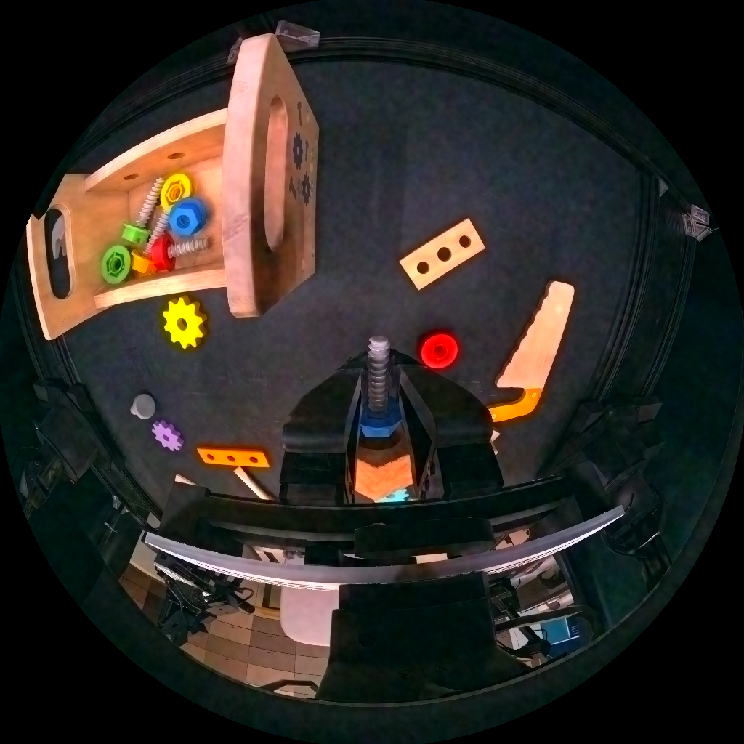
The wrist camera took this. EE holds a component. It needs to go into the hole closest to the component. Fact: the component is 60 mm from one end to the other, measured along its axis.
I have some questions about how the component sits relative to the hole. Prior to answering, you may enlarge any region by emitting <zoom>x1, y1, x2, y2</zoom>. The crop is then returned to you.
<zoom>280, 300, 480, 500</zoom>
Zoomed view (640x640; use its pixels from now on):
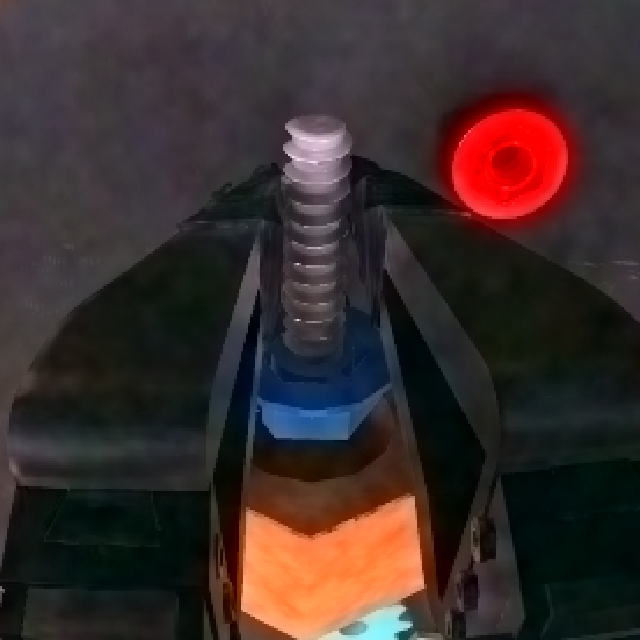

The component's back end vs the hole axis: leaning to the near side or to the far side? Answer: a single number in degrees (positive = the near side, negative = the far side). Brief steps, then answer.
Leading end at (311, 399)
50 mm back along its center line: (317, 178)
If it were straight, that would be at (314, 178)
The difference has a component of 0.8 px to the near side
At about 2.64 px/mm, that's 0.8 / 2.64 = 0.3 mm
Its back end leans asin(0.3 / 50) = 0° that way
Final answer: 0

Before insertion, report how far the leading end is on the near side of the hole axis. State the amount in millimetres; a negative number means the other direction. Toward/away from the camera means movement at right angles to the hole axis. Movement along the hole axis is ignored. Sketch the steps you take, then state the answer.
Leading end at (311, 399), hole at (311, 421)
Gap along the axis ≈ 9.1 mm
Pushed straight in, it lands at (311, 430)
Its miss has a component of 9.8 px to the near side
Scale that way ≈ 3.24 px/mm
Offset = 9.8 / 3.24 = 3.0 mm
Final answer: 3.0
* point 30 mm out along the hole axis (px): (313, 307)
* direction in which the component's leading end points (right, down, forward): [-0.01, 0.86, 0.51]
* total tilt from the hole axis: 1 degree
